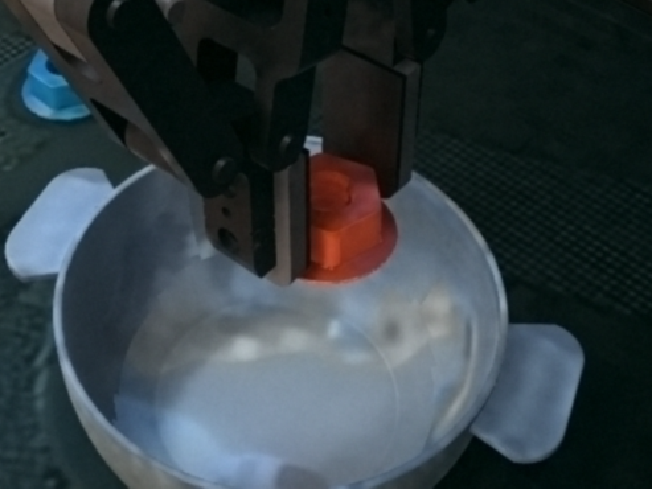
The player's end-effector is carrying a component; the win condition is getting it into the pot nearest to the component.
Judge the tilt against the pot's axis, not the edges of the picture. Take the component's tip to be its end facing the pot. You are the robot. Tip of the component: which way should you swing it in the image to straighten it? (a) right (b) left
b
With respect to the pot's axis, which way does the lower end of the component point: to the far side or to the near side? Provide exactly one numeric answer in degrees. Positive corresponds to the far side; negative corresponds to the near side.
-4
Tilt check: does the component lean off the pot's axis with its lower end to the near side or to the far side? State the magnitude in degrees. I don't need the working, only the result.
near side, 4°
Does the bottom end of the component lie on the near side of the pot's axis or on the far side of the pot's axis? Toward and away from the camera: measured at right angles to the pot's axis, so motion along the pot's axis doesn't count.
near side
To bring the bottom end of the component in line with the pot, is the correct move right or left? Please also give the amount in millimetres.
left, 10.1 mm
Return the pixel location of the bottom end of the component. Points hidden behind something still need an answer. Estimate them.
[325, 231]
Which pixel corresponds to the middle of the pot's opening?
[280, 290]
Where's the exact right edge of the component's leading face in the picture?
[397, 234]
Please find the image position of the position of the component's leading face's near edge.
[323, 285]
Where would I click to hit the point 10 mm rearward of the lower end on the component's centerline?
[326, 200]
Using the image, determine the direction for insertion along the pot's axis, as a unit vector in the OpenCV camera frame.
[-0.01, 0.73, 0.68]
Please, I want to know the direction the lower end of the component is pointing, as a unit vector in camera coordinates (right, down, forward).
[0.02, 0.77, 0.63]
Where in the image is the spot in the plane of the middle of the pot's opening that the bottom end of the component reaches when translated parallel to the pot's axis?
[319, 312]
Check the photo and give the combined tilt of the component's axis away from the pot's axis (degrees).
4°
